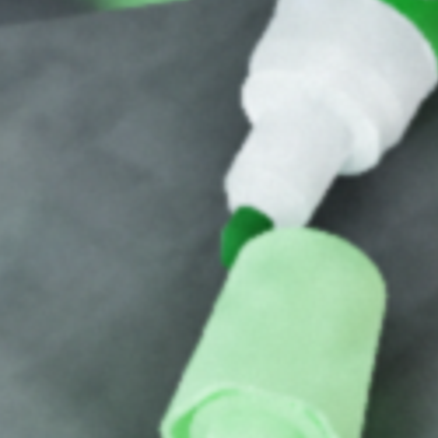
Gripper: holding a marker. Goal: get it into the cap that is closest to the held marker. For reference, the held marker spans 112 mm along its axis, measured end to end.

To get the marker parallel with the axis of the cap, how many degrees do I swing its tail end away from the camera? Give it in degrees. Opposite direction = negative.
11

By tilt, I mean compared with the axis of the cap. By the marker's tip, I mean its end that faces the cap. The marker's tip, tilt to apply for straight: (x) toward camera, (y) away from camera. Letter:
x

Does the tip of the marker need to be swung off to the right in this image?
Yes.

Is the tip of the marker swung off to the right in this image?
No.

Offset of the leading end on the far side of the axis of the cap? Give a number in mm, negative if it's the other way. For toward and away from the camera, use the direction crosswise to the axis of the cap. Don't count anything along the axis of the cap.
5.7

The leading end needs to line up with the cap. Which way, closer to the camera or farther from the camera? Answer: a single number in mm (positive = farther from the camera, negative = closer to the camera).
-5.7
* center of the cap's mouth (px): [310, 283]
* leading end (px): [228, 265]
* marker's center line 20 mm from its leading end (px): [314, 116]
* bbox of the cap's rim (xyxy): [241, 232, 378, 333]
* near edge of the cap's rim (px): [325, 236]
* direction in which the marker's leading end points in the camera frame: [-0.38, 0.74, -0.56]
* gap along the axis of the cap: 4.2 mm
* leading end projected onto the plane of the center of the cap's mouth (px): [218, 295]
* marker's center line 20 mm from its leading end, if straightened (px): [274, 125]
